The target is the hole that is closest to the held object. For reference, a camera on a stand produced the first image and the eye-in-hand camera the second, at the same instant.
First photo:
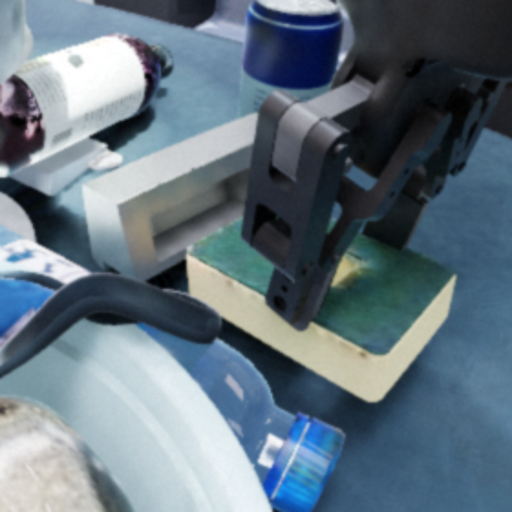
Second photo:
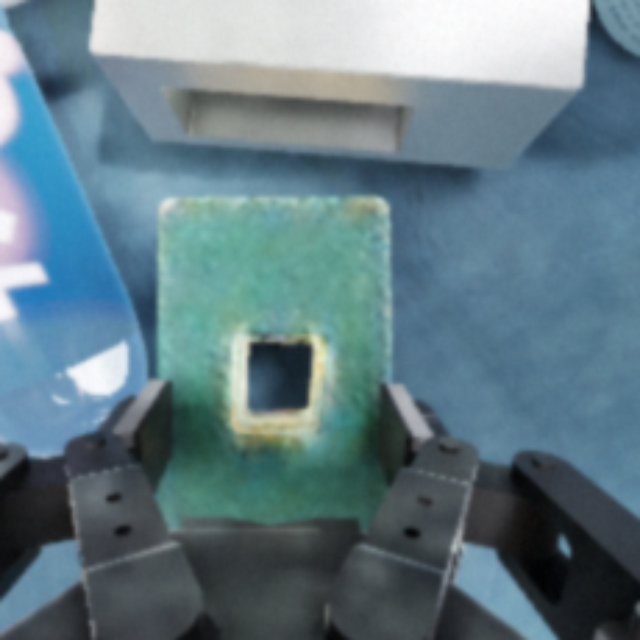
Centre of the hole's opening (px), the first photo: [207, 212]
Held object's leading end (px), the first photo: [233, 243]
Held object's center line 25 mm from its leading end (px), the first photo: [270, 261]
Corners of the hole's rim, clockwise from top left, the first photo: [147, 215], [253, 165], [258, 209], [158, 263]
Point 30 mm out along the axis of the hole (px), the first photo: [243, 229]
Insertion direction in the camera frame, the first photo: [-0.71, -0.33, 0.63]
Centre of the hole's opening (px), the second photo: [289, 122]
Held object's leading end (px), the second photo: [276, 205]
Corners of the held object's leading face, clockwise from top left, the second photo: [163, 193], [386, 194], [371, 216], [183, 215]
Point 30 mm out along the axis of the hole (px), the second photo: [279, 219]
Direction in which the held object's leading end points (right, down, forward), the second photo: [0.00, -1.00, -0.04]
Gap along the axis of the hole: 22.5 mm
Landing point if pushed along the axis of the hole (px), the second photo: [283, 137]
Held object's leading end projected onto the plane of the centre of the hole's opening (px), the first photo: [206, 230]
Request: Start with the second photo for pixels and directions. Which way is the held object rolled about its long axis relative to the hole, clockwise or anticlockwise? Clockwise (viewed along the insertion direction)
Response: Clockwise
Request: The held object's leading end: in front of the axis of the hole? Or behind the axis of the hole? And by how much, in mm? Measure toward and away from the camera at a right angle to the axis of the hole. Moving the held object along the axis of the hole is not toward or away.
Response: Behind, 10.3 mm
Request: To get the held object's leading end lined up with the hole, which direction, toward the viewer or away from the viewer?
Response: Toward
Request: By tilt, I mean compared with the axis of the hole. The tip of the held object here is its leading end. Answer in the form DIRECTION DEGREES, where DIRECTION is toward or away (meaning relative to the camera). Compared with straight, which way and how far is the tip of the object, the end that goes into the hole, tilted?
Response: toward 4
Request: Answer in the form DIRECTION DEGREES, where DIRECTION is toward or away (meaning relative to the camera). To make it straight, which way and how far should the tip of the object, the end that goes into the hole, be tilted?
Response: away 4
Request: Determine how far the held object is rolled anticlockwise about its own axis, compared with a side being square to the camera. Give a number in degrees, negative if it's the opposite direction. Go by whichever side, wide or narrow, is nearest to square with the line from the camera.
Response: 1
